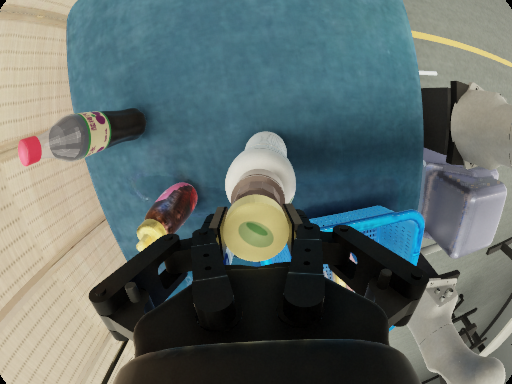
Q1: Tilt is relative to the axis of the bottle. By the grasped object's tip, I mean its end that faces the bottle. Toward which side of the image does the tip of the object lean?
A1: Left

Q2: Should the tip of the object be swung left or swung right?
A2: It should be swung right.

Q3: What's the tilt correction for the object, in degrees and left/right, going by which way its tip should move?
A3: 5° right

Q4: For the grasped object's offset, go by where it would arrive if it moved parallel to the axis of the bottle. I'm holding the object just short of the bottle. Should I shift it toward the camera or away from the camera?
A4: I should shift it toward the camera.

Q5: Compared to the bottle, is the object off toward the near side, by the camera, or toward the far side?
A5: Toward the far side, 4.1 mm.

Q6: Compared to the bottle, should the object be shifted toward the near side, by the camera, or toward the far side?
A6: Toward the near side, 4.1 mm.

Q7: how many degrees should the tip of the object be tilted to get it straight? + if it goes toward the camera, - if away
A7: +7°

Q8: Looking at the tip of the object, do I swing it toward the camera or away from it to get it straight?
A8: Toward
